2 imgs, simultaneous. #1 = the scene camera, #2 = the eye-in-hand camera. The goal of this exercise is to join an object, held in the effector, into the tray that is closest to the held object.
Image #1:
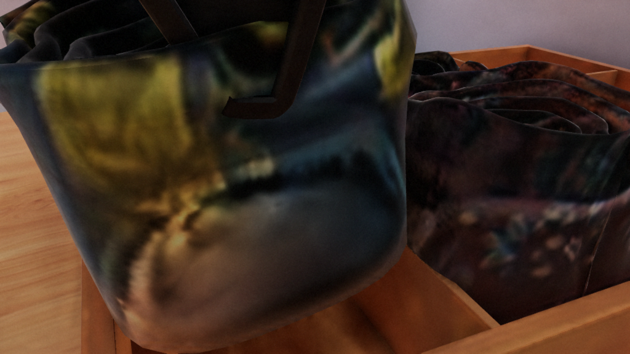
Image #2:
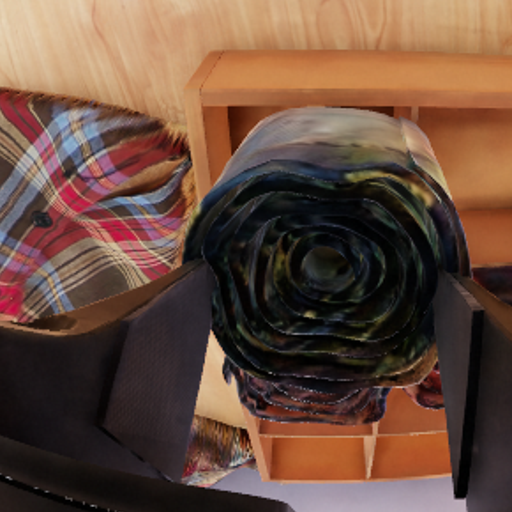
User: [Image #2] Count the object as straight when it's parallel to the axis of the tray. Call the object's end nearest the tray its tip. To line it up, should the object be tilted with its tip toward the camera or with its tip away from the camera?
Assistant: Tilt it 9.4° with its tip toward the camera.
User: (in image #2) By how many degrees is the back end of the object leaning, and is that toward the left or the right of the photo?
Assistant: 4.3°, toward the left.
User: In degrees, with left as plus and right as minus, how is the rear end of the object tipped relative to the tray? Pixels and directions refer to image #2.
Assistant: +4.3°
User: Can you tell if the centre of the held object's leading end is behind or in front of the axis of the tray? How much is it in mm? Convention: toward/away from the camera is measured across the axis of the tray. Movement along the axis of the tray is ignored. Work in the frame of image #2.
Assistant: 2.9 mm in front
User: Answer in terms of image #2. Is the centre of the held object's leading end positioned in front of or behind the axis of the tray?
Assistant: In front
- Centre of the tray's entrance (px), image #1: [272, 272]
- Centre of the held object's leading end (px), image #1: [248, 220]
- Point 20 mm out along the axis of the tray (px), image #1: [269, 208]
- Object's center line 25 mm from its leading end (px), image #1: [229, 144]
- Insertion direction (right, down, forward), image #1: [0.00, 0.90, 0.44]
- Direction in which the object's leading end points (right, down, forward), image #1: [0.12, 0.83, 0.55]
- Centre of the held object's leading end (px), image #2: [336, 204]
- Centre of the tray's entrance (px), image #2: [307, 195]
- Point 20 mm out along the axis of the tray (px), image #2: [306, 224]
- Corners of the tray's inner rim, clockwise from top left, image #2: [201, 104], [412, 105], [396, 267], [223, 265]
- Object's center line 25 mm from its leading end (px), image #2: [333, 235]
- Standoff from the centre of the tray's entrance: 10.3 mm
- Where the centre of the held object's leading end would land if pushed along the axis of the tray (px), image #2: [336, 189]
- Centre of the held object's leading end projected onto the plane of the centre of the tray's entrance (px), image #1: [250, 251]
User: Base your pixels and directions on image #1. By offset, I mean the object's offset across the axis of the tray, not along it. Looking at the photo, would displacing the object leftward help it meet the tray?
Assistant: No
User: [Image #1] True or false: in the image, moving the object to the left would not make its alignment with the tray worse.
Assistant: False
